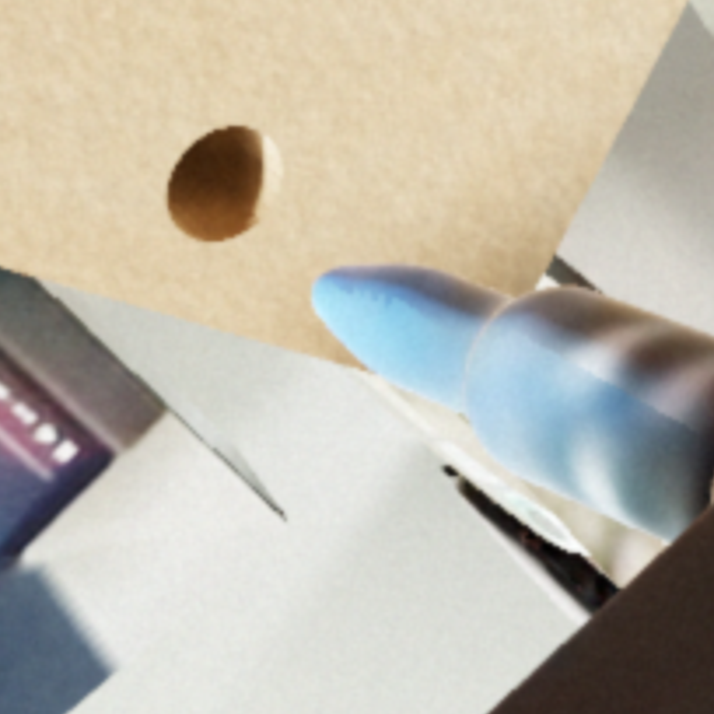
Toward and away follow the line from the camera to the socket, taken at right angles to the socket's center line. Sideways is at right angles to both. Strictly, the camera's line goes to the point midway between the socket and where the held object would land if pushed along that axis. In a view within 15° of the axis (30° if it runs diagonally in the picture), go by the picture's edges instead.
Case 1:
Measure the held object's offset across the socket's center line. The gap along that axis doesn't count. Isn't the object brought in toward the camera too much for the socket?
Yes

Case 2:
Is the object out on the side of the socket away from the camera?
No

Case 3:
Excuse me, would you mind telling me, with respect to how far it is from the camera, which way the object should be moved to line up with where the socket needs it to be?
Farther from the camera

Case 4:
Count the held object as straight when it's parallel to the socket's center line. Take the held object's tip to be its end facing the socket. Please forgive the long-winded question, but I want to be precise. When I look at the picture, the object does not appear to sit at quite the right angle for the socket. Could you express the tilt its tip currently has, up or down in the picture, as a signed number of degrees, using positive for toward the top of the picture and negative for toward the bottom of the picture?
-12°

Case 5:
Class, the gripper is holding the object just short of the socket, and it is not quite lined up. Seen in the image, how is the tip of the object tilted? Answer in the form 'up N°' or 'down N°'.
down 12°

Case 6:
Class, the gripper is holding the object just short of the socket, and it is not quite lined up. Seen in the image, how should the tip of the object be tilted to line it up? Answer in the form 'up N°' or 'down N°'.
up 12°
